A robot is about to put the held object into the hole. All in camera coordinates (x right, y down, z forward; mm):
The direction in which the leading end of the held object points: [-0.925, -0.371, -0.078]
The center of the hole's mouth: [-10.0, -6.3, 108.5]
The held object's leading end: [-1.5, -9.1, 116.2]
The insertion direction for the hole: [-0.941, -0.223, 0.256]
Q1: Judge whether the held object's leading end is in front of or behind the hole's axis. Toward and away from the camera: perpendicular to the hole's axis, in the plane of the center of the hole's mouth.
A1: behind
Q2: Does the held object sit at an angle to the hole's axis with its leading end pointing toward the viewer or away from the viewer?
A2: toward
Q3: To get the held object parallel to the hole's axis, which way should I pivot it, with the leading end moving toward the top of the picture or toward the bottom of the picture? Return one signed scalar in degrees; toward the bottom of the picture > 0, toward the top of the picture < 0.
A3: 10
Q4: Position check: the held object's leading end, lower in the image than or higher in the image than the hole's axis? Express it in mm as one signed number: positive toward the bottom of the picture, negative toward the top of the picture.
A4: -4.2
